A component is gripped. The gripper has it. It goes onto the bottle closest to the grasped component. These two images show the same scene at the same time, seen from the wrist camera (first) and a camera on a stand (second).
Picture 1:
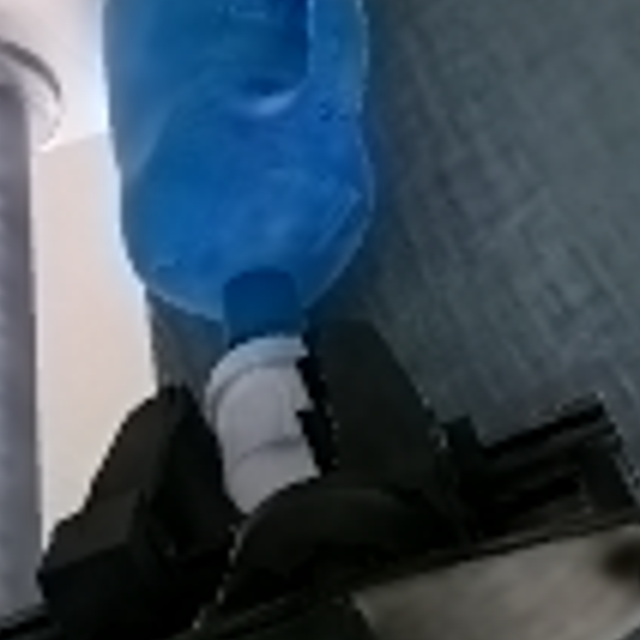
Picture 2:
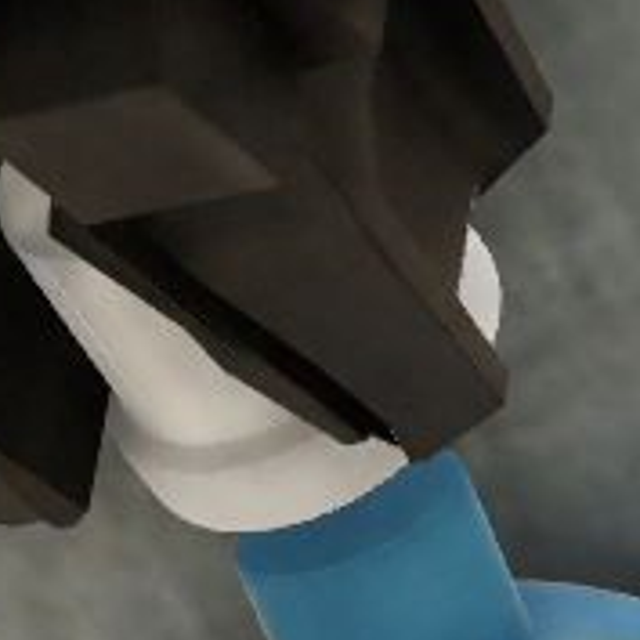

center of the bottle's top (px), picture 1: (269, 346)
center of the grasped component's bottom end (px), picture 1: (278, 389)
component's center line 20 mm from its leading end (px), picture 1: (285, 468)
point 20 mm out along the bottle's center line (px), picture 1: (287, 441)
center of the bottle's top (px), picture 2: (345, 506)
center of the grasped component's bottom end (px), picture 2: (324, 375)
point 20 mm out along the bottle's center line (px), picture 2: (227, 231)
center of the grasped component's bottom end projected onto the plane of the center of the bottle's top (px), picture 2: (371, 483)
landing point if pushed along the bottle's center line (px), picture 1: (271, 353)
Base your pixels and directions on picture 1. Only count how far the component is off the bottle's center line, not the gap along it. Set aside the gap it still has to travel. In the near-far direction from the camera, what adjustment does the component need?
Move it nearer the camera.
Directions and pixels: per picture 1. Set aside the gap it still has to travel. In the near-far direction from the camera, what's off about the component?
It's too far from the camera.
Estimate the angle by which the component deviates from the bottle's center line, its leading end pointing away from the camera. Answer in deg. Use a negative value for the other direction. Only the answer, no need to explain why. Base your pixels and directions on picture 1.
18
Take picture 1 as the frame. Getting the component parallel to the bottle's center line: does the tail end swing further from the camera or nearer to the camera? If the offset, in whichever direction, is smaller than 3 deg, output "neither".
further
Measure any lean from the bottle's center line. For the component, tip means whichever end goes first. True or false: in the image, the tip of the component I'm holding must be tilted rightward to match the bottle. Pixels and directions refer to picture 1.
False
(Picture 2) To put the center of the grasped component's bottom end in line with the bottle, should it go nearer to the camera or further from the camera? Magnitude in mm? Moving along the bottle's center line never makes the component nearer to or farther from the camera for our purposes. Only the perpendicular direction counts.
nearer, 2 mm
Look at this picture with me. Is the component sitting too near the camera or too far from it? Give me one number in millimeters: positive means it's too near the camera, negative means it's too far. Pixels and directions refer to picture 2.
-2 mm
